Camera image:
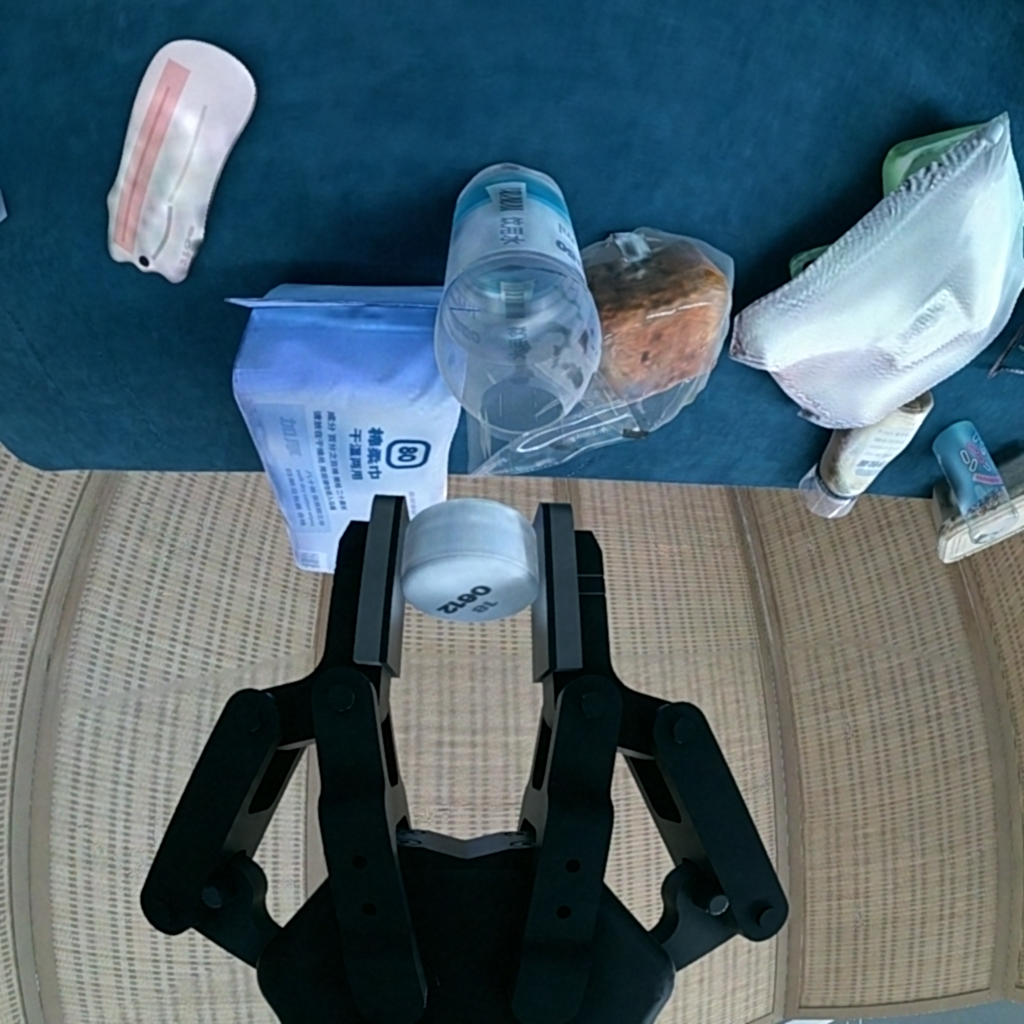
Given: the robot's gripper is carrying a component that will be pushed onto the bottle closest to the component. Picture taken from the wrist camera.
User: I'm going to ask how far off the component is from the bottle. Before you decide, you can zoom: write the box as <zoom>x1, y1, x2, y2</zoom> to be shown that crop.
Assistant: <zoom>210, 270, 630, 690</zoom>
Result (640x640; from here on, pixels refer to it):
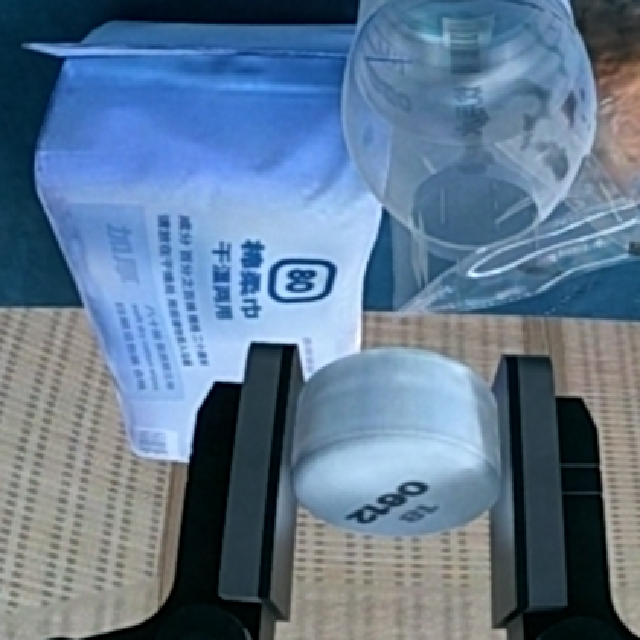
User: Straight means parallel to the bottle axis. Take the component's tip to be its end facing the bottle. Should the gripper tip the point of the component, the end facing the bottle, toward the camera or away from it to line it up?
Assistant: Toward the camera
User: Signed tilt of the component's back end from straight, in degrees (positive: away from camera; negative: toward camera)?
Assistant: -7°
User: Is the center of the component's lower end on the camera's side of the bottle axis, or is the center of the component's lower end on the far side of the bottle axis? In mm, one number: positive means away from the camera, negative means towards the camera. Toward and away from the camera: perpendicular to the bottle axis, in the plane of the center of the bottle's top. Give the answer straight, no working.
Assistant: -10.2
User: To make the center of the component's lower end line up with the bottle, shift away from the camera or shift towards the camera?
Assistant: away
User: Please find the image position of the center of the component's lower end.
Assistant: [397, 404]
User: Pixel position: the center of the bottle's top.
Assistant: [477, 271]
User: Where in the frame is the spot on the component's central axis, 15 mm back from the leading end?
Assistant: [395, 490]
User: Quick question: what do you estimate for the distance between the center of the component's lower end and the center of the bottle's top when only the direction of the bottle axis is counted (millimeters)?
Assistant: 33.5 mm
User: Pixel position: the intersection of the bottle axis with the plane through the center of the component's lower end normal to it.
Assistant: [485, 431]
